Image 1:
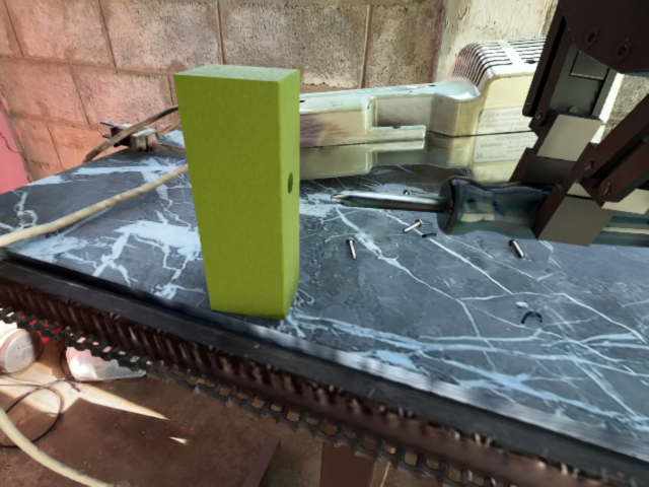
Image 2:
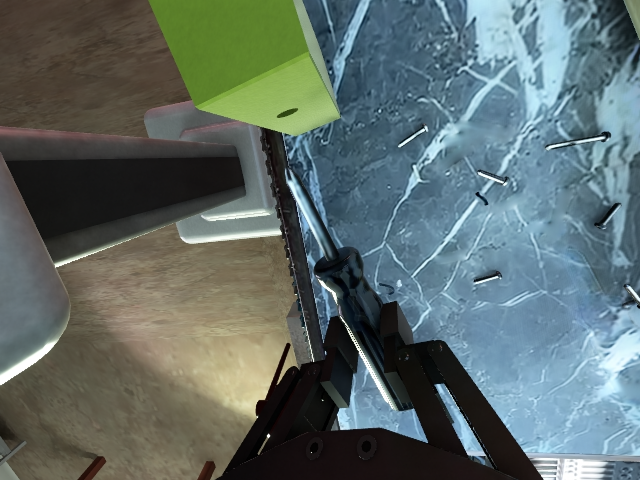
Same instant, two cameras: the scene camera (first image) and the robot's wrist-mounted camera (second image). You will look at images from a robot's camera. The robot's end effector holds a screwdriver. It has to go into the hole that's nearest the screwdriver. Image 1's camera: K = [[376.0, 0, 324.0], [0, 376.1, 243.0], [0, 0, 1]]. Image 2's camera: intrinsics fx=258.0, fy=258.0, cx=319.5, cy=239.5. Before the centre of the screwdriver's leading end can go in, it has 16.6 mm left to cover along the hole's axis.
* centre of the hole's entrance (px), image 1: (290, 183)
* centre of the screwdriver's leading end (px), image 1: (330, 197)
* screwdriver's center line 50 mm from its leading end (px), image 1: (471, 207)
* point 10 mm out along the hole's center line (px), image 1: (316, 186)
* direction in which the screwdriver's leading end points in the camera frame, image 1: [-1.00, -0.07, 0.00]
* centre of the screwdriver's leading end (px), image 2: (286, 166)
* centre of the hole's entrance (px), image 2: (287, 113)
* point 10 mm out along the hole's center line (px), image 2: (297, 141)
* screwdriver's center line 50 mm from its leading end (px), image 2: (343, 277)
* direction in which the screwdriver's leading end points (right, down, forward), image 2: [-0.45, -0.86, -0.24]
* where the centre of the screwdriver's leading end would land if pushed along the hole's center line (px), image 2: (269, 121)
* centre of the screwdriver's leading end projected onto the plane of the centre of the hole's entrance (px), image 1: (285, 192)
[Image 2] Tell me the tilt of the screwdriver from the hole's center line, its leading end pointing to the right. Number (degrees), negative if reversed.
-7
